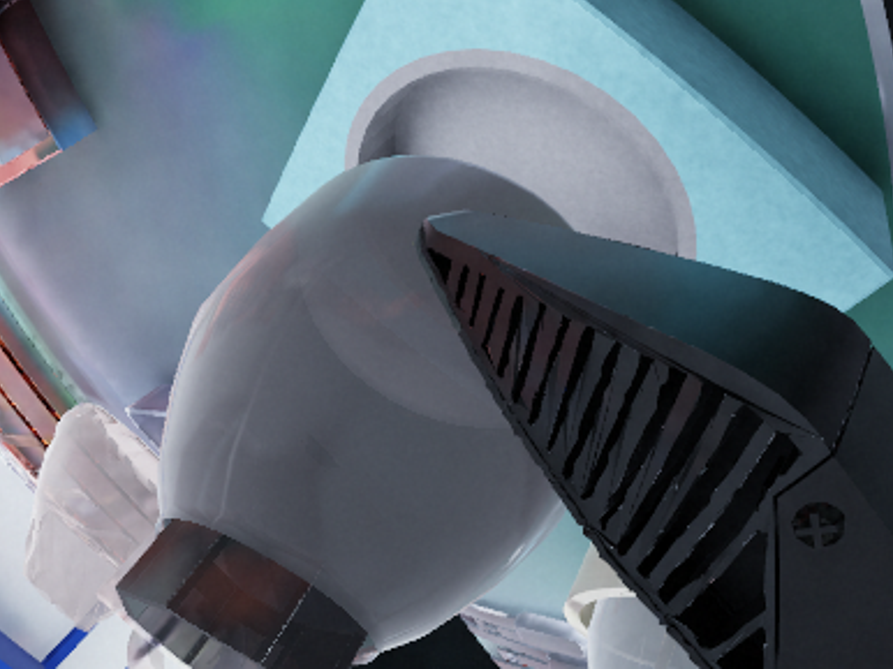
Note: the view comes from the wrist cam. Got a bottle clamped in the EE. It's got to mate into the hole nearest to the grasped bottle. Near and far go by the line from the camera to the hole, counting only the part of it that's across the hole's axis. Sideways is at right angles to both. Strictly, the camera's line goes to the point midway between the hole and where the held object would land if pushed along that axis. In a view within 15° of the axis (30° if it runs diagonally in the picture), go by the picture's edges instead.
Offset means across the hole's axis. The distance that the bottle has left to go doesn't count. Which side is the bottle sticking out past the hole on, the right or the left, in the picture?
left
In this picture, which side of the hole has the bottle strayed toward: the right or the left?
It has strayed toward the left.
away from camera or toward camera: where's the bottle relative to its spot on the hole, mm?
away from camera, 13.0 mm
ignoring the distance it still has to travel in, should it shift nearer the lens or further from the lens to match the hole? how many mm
nearer the lens, 13.0 mm
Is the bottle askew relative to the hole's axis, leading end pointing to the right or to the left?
left
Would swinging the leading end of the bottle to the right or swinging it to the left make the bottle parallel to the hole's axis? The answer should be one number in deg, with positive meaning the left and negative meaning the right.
-3
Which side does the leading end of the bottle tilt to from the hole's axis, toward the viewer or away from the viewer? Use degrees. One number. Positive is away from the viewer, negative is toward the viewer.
10
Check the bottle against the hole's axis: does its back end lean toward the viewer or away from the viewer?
toward
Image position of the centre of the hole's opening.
(504, 229)
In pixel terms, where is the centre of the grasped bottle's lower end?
(445, 307)
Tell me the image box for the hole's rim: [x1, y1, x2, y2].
[357, 66, 678, 353]
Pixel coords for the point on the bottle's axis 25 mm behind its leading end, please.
(394, 391)
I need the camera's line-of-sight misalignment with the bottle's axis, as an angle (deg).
42
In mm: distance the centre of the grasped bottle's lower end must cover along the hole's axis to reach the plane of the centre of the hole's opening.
14.1 mm
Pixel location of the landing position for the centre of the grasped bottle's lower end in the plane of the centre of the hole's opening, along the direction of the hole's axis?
(475, 264)
